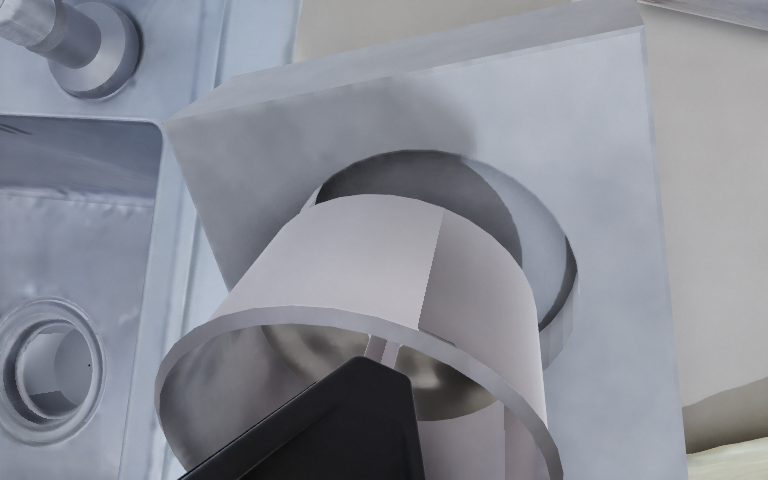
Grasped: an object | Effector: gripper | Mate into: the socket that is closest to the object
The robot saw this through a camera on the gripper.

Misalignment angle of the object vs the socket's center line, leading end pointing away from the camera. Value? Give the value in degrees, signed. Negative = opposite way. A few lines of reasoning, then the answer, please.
If it were straight, the object would be seen about 35° from end-on
It's seen about 46° from end-on
Its rear end leans 46 - 35 = 11° away from the camera, so its leading end points toward the camera
Answer: -11
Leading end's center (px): (394, 309)
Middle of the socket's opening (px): (426, 288)
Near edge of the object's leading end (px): (433, 203)
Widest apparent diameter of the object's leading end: 281 px
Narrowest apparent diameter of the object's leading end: 199 px
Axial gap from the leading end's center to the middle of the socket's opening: 7.8 mm
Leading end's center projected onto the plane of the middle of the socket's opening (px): (402, 288)
